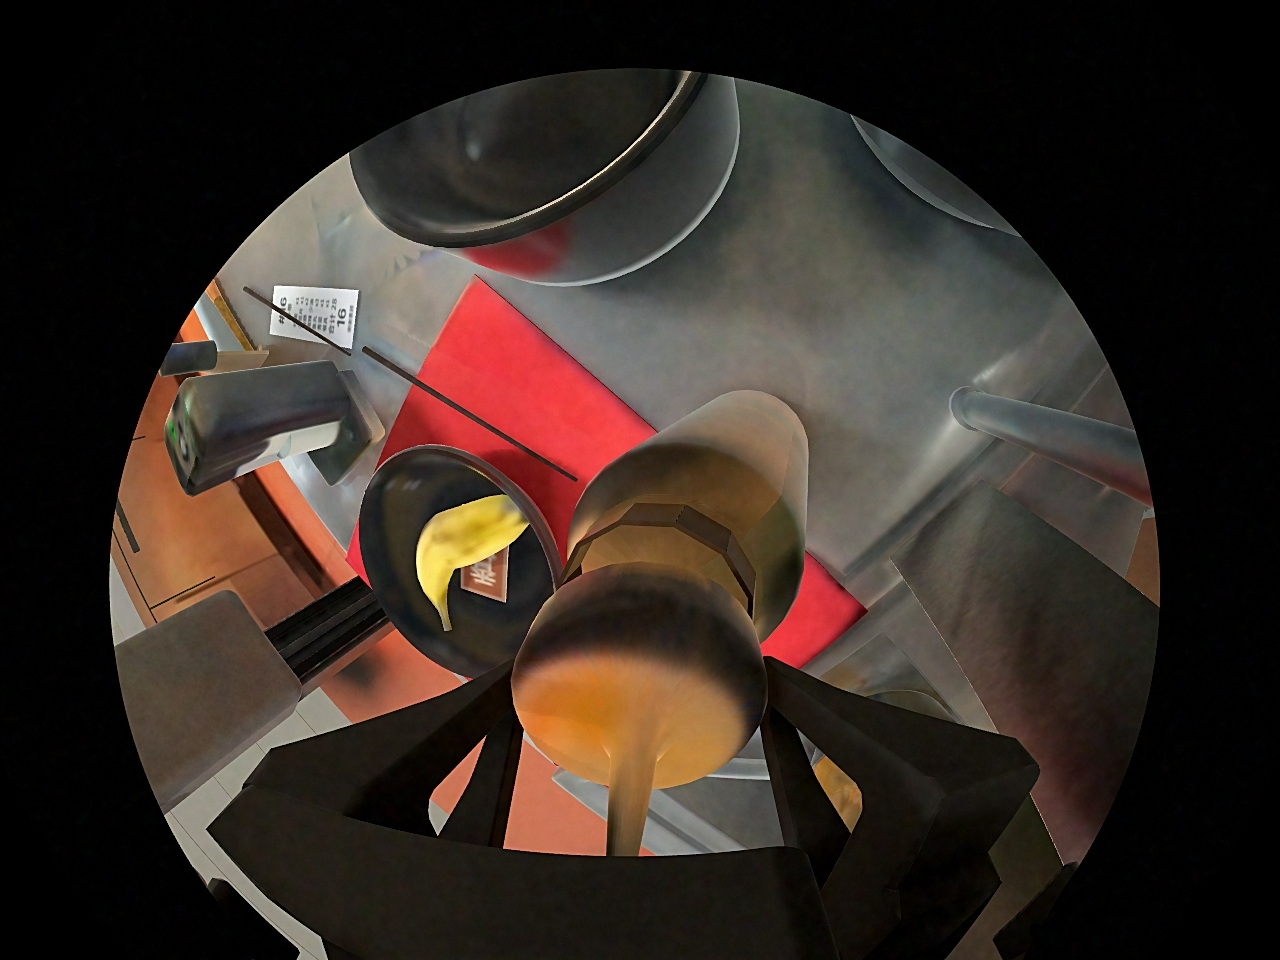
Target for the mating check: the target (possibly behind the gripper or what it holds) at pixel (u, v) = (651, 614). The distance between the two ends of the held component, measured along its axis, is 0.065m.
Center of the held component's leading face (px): (643, 666)
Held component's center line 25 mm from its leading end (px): (643, 733)
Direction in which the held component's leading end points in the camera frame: [0.01, -0.26, 0.97]
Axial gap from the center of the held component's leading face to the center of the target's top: 10.1 mm
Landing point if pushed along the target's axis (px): (653, 646)
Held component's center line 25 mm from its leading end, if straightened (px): (614, 730)
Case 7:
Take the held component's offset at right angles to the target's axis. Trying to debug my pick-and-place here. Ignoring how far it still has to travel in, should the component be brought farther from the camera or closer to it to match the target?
Closer
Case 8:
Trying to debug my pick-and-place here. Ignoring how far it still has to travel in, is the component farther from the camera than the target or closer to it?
Farther
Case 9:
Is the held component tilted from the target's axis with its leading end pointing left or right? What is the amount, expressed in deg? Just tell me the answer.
14° left
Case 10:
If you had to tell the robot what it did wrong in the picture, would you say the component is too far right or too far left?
I'd say it's too far right.
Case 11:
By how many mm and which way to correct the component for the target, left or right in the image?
4.0 mm left
